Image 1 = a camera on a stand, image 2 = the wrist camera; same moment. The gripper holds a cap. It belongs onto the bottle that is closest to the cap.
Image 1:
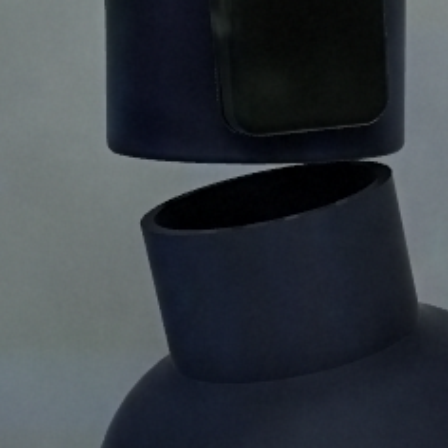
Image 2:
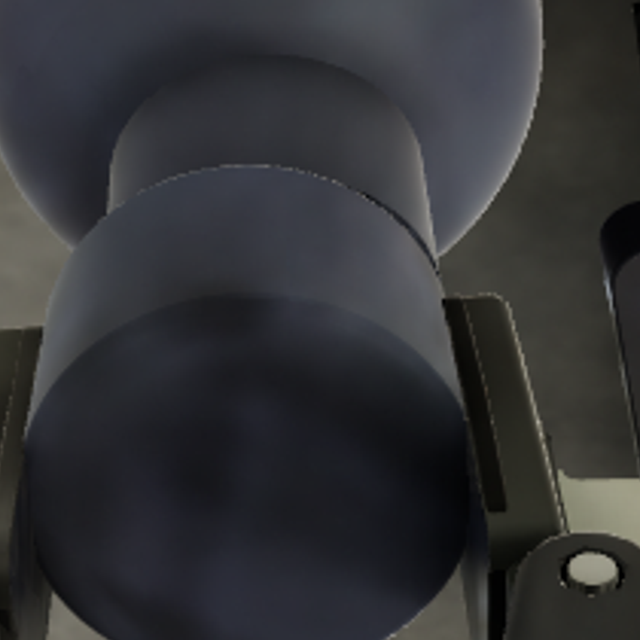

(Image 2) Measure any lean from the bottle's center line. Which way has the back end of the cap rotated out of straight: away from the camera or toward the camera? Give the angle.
Toward the camera, 12.7°

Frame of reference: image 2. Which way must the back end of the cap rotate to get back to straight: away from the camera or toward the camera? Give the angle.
Away from the camera, 12.7°

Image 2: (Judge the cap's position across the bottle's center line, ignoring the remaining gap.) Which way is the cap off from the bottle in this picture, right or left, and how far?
Left, 2.8 mm

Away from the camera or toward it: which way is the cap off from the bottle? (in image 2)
toward

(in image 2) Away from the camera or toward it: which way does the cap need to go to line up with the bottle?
away
